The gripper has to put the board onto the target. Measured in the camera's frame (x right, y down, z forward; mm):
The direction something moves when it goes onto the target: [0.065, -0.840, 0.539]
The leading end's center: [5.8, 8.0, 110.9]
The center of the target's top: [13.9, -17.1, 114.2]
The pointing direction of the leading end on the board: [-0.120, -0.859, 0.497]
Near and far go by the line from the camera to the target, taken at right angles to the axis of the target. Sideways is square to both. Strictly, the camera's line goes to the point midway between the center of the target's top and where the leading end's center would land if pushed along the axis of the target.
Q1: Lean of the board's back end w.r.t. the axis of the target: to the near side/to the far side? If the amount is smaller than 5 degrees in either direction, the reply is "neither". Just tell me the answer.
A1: neither

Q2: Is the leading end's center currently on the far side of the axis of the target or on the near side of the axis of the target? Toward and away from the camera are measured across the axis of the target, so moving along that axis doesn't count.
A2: Far side

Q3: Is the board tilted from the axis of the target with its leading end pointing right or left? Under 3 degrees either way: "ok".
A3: Left

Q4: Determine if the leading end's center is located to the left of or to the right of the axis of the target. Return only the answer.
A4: Left
